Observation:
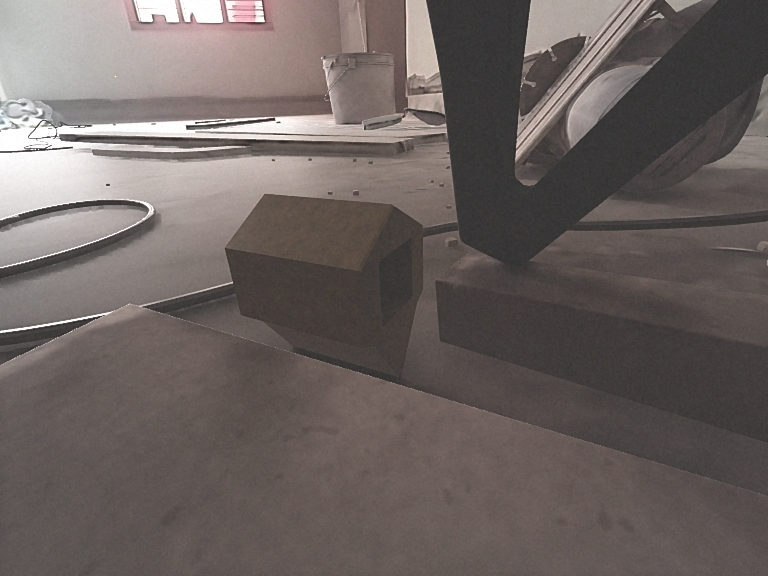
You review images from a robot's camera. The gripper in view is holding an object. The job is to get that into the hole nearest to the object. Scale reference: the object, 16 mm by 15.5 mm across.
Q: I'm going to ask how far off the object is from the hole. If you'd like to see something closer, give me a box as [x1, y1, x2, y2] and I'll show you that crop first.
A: [300, 70, 730, 500]
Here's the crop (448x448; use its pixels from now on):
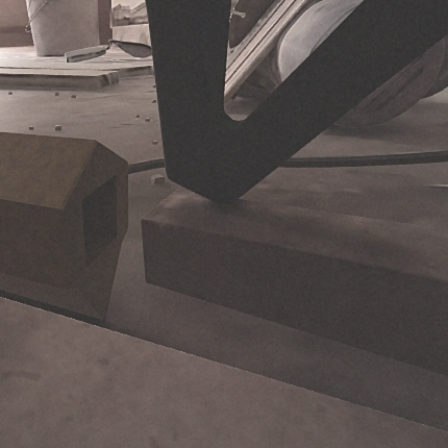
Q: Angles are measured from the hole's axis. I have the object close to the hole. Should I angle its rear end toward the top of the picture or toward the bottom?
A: Top
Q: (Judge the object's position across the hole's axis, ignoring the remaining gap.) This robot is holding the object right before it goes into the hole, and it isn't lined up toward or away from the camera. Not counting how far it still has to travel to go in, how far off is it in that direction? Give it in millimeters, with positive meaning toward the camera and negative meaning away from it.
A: -3 mm
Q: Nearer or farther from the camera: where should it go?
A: nearer
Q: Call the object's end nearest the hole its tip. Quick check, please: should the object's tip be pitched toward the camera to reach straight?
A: Yes
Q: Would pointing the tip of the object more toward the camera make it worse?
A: No
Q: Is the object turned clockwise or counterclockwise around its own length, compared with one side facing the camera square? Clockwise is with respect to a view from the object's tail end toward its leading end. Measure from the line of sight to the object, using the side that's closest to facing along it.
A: counterclockwise
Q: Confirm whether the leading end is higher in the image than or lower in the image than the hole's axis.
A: lower
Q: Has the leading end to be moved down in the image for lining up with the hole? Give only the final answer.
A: no
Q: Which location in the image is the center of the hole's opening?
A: (101, 220)
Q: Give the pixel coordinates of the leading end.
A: (160, 234)
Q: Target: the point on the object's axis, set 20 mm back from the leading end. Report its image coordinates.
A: (253, 255)
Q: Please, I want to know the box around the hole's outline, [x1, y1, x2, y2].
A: [81, 174, 117, 268]
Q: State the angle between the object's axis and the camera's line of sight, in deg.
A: 63
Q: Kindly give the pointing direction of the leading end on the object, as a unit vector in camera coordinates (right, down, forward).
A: [-0.78, -0.19, 0.60]
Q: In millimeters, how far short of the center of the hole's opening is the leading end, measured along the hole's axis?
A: 13 mm
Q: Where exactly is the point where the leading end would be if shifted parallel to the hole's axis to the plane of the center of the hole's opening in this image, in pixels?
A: (106, 224)
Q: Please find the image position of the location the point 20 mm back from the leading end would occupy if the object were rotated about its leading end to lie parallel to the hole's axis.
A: (257, 252)
